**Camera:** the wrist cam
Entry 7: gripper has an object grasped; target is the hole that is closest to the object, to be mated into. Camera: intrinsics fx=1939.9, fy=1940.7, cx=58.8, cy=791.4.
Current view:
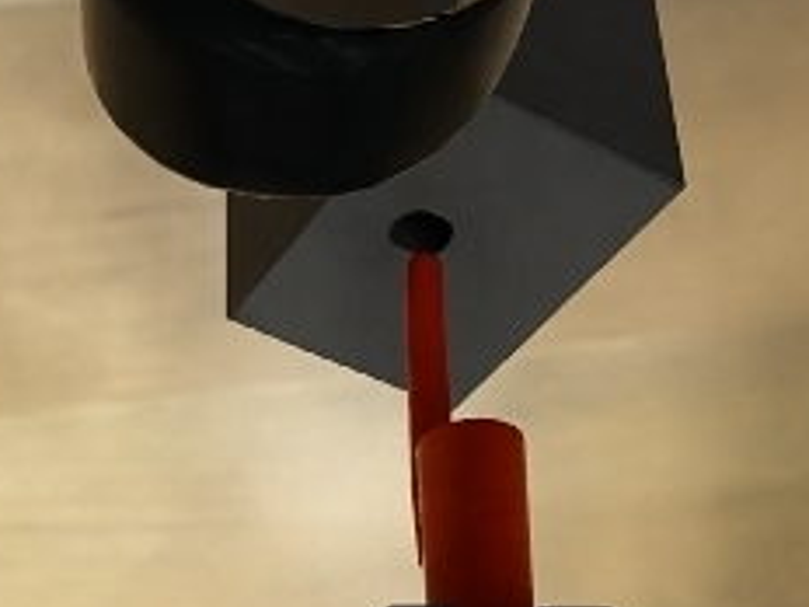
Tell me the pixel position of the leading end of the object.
(423, 255)
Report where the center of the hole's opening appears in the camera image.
(421, 233)
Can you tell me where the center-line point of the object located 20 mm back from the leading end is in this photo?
(433, 440)
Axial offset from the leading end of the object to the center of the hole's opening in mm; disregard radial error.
2.9 mm
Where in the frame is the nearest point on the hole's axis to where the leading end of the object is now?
(423, 254)
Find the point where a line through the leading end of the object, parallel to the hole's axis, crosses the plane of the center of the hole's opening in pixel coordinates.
(422, 233)
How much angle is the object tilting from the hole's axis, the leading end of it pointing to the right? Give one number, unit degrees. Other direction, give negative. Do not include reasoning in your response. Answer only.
1
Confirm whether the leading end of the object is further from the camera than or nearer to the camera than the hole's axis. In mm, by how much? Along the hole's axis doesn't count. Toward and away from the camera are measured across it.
0.1 mm further
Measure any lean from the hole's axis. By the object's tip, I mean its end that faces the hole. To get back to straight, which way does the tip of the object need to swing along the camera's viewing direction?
Away from the camera
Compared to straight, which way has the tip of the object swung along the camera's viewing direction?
Toward the camera
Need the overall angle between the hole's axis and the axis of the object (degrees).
11
